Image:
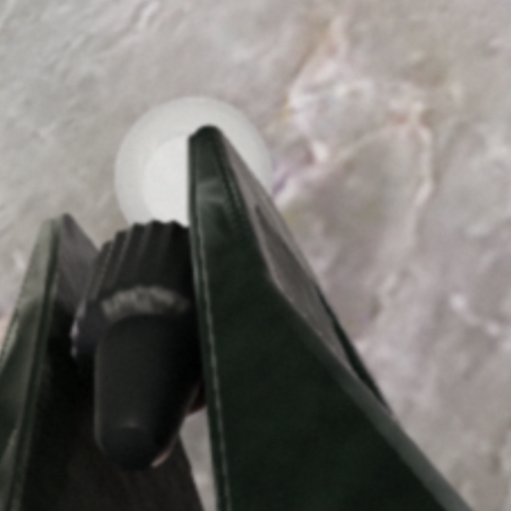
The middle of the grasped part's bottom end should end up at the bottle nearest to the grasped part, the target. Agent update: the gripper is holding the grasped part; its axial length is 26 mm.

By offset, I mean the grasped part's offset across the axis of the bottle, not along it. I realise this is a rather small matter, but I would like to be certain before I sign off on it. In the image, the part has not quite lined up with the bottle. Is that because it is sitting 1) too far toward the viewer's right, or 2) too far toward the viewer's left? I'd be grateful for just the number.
2

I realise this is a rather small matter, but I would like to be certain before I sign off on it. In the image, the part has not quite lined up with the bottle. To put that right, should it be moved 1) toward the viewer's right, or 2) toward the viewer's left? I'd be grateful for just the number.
1

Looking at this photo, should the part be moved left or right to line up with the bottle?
It should be moved right.

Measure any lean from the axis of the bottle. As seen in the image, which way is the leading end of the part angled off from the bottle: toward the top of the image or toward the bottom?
top

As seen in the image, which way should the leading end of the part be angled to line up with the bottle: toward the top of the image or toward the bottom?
bottom

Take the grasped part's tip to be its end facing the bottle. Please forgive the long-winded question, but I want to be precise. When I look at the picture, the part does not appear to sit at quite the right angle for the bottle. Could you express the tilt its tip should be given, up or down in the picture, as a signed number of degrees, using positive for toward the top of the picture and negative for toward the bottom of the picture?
-24°

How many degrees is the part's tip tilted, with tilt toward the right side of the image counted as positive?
5°

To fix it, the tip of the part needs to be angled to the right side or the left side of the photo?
It needs to be angled to the left side.

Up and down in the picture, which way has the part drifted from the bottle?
Down

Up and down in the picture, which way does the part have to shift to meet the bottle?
Up

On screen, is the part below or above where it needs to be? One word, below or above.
below
